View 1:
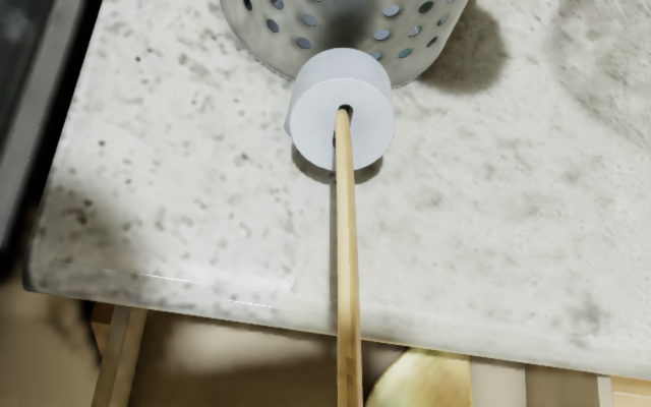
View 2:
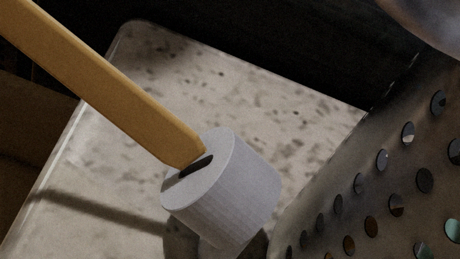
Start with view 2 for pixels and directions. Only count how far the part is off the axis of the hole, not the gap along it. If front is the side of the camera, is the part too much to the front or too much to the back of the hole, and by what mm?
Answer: Too much to the front, 2 mm.
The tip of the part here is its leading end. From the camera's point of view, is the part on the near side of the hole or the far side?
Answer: The near side.
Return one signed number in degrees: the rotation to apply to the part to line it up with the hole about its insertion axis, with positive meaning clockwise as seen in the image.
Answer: 16
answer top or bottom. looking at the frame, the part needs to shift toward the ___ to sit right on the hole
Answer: bottom
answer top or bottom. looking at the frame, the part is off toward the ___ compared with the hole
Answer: top
